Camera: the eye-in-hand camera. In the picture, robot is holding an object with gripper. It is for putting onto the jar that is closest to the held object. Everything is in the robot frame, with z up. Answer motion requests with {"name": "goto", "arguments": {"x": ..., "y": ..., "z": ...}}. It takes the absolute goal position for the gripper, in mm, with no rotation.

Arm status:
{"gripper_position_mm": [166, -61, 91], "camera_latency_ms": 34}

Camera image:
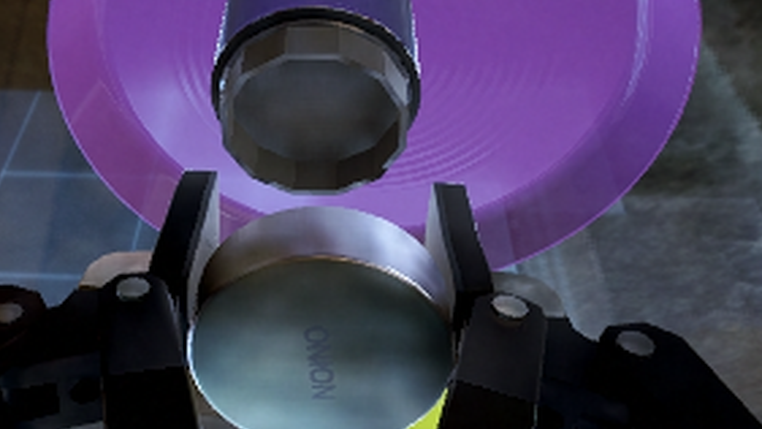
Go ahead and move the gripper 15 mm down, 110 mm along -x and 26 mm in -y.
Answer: {"name": "goto", "arguments": {"x": 56, "y": -87, "z": 76}}
